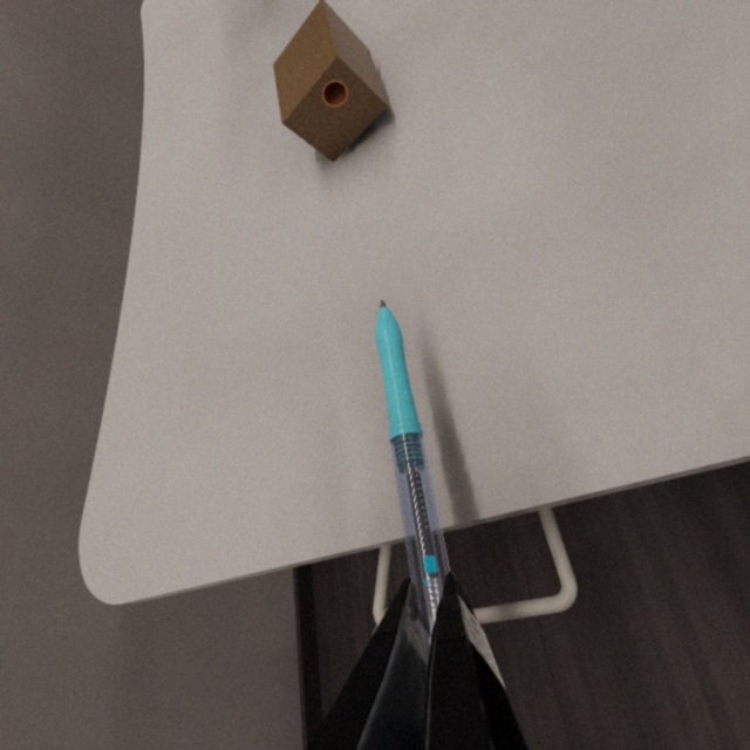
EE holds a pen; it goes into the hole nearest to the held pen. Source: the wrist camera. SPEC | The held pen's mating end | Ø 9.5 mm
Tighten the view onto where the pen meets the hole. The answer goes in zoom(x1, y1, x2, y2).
zoom(200, 0, 620, 420)
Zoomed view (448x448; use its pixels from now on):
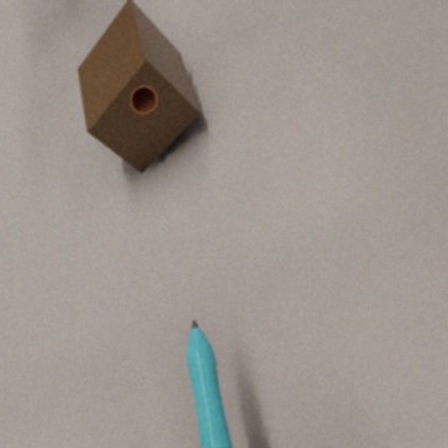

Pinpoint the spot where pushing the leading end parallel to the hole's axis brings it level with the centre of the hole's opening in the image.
[136, 82]

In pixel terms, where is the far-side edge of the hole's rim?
[146, 112]

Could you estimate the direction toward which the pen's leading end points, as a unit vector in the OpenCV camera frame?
[-0.13, -0.86, 0.49]

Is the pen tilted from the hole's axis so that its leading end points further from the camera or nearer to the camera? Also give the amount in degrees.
4° further

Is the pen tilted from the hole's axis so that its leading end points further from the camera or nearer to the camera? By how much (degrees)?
4° further

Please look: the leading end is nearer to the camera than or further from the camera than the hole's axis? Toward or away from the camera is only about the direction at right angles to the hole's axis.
Nearer

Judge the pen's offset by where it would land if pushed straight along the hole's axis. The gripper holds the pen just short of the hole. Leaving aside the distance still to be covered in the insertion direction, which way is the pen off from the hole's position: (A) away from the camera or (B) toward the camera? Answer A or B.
B

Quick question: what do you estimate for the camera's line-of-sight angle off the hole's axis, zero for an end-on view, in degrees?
31

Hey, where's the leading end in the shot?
[193, 320]

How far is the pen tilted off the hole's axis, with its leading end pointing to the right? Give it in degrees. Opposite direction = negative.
3

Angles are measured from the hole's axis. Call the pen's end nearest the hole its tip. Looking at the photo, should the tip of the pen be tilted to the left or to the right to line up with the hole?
To the left.

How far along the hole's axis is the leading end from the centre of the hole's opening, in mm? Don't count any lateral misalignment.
141.2 mm

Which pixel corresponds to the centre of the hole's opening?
[143, 100]

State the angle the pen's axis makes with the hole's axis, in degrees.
5
